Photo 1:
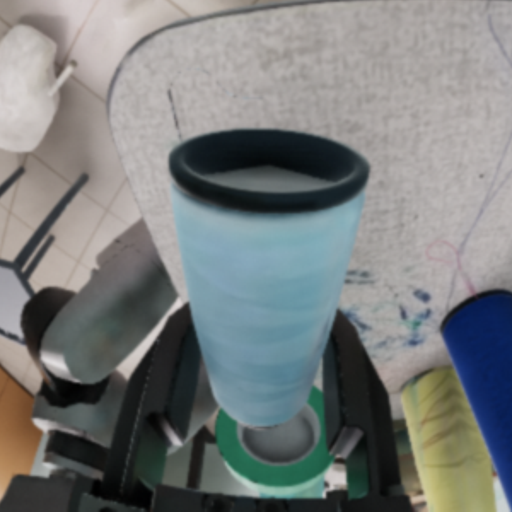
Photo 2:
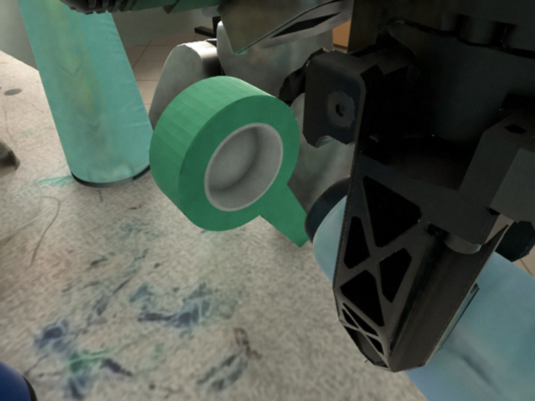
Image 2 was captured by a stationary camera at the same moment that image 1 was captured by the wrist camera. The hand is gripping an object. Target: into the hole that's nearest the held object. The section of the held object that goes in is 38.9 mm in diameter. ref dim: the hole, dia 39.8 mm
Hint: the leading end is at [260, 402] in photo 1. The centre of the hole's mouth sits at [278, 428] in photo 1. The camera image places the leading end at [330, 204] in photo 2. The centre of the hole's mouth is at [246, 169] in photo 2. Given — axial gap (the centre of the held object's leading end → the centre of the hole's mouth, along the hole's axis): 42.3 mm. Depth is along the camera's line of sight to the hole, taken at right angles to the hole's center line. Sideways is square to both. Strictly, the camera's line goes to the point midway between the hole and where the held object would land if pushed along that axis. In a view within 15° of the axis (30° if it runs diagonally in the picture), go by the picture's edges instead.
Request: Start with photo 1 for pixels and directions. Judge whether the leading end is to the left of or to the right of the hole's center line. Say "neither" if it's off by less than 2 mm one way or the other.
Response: left
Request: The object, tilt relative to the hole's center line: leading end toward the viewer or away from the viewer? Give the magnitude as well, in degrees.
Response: 8.7° toward
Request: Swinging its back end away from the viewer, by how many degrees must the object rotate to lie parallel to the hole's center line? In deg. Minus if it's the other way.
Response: -8.7
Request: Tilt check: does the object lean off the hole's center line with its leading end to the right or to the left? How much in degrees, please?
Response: 2.1° left
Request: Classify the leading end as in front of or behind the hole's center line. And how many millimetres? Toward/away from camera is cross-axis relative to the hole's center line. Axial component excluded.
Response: 3.3 mm in front
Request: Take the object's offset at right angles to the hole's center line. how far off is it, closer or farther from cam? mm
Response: closer, 3.3 mm
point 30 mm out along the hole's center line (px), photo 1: [279, 406]
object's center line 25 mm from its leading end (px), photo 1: [261, 367]
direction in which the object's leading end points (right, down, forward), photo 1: [-0.08, 0.92, 0.39]
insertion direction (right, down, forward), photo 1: [-0.05, 0.85, 0.53]
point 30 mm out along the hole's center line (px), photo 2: [292, 204]
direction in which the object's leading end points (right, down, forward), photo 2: [-0.61, -0.62, 0.49]
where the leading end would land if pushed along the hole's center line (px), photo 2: [259, 155]
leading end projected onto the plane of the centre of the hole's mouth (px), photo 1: [263, 433]
